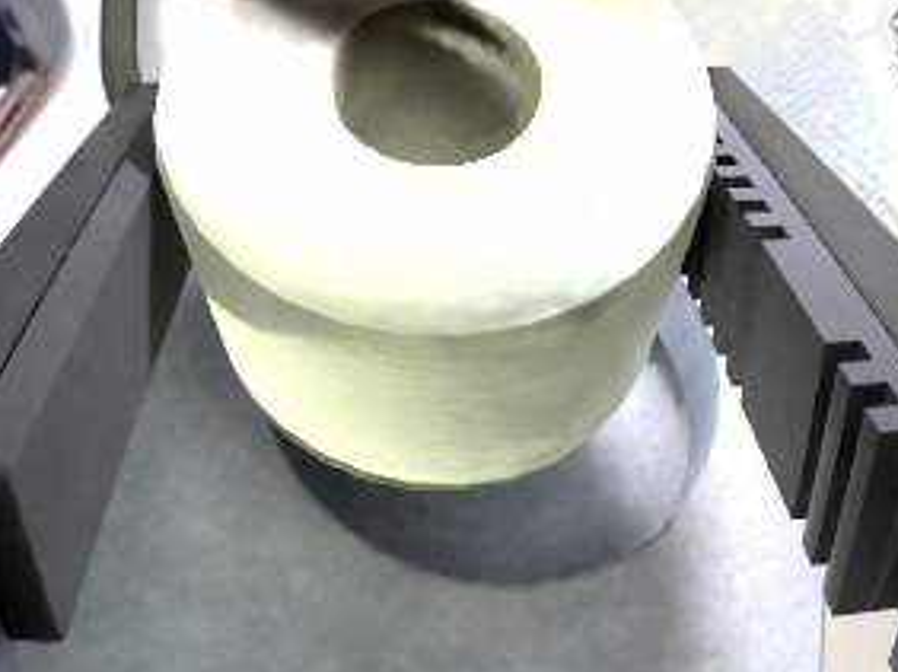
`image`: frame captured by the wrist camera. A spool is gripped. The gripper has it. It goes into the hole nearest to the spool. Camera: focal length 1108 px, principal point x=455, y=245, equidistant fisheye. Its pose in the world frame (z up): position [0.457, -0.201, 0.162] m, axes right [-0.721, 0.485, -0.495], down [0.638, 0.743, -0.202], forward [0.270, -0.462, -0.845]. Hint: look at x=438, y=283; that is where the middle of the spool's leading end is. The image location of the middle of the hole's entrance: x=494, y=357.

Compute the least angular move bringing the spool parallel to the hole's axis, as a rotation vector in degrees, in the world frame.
[0, -7, 0]

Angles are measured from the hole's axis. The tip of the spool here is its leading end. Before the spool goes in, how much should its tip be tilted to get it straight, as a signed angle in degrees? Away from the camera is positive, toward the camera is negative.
-5°

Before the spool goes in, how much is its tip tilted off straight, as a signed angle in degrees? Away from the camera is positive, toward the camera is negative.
+5°

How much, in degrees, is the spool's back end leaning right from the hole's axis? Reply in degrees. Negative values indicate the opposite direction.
-5

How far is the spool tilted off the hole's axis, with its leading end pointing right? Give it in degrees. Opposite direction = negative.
5

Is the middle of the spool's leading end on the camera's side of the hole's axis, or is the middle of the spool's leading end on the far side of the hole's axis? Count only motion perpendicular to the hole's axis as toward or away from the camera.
Far side

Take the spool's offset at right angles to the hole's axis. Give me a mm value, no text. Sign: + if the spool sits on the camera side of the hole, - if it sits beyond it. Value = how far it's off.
-3

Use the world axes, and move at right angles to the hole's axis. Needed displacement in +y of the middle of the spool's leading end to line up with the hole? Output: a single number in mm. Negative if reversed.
7

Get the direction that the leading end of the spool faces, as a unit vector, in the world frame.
[0.57, -0.01, -0.82]

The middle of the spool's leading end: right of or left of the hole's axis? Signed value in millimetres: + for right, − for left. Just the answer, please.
-7

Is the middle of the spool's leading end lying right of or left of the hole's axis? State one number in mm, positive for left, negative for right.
7

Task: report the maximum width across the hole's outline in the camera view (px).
467 px

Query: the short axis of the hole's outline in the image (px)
405 px

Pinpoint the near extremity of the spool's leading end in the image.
x=389, y=491

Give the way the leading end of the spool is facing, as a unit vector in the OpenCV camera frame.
[-0.01, 0.53, 0.85]

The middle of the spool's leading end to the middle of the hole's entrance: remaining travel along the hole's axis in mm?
5 mm

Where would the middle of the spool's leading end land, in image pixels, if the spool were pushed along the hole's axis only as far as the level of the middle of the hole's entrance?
x=433, y=313
